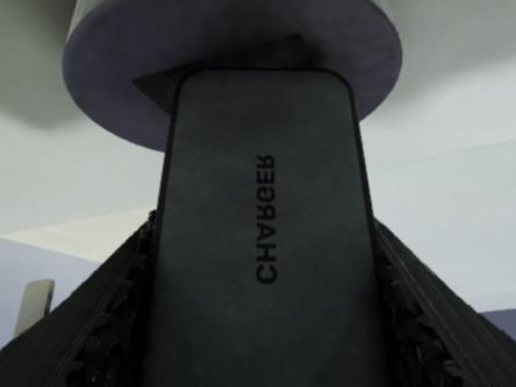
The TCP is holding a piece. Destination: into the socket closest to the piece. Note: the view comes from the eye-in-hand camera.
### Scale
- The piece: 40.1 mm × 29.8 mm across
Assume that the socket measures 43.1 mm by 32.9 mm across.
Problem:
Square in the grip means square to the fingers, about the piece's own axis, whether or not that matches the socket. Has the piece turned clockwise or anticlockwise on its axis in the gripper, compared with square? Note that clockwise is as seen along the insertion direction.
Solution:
Clockwise

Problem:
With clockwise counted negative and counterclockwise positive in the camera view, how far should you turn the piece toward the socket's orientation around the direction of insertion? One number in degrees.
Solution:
+22°

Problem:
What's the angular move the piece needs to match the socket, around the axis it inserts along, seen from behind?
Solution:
22 degrees counterclockwise

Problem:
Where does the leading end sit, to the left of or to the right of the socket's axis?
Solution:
Right

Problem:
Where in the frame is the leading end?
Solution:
(262, 98)

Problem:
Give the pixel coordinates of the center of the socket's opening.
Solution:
(237, 91)

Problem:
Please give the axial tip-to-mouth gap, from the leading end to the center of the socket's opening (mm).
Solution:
2.5

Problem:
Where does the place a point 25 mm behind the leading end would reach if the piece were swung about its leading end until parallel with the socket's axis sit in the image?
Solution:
(270, 195)

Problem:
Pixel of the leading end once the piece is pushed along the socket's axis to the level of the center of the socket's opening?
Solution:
(261, 90)
